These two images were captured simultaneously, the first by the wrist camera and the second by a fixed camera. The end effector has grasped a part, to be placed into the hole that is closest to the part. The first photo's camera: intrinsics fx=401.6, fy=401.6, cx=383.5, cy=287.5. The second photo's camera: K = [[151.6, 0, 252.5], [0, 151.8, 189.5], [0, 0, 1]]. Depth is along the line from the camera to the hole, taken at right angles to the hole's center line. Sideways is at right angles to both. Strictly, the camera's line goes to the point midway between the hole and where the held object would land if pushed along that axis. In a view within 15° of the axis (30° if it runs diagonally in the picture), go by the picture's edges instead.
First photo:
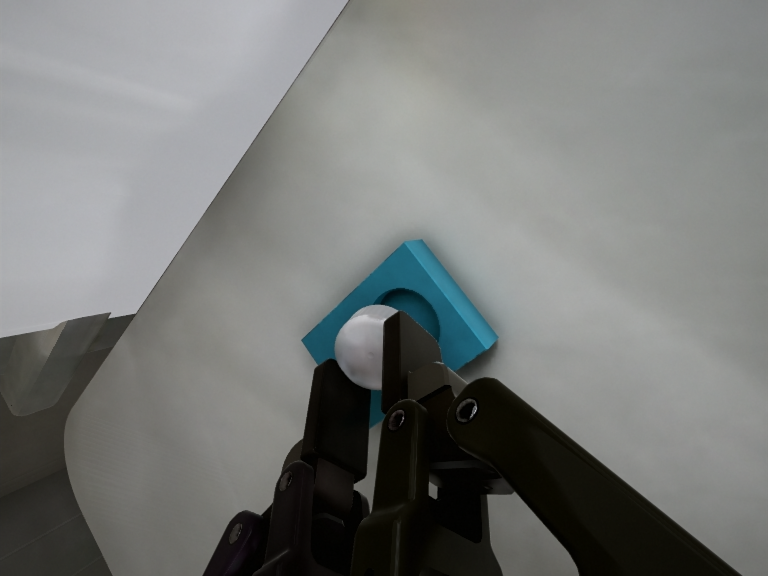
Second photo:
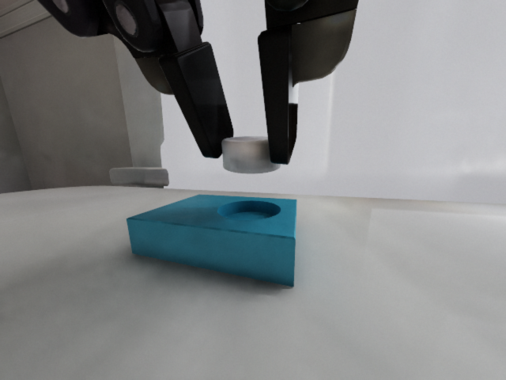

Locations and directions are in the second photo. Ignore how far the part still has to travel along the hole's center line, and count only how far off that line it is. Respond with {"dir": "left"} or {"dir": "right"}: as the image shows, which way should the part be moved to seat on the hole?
{"dir": "left"}
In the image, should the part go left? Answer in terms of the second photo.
Yes
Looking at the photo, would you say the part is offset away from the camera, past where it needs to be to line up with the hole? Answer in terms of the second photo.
No
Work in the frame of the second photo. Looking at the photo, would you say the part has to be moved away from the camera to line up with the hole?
Yes
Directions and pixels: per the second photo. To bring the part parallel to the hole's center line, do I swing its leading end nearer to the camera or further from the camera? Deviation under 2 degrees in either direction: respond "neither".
nearer
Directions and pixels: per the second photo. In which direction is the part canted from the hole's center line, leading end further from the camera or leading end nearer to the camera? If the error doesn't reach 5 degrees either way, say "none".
further
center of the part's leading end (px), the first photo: [381, 340]
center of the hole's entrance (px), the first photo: [402, 327]
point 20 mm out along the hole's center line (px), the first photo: [379, 339]
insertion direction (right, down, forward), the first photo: [0.48, -0.15, 0.87]
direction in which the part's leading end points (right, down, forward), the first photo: [0.28, -0.28, 0.92]
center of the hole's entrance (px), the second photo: [249, 208]
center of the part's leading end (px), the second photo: [251, 165]
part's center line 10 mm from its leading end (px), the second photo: [251, 144]
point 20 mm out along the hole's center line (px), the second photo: [248, 170]
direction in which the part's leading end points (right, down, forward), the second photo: [0.01, 0.91, 0.41]
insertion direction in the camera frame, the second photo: [0.01, 0.98, 0.18]
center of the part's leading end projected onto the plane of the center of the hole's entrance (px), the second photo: [252, 209]
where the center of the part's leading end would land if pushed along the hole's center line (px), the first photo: [407, 326]
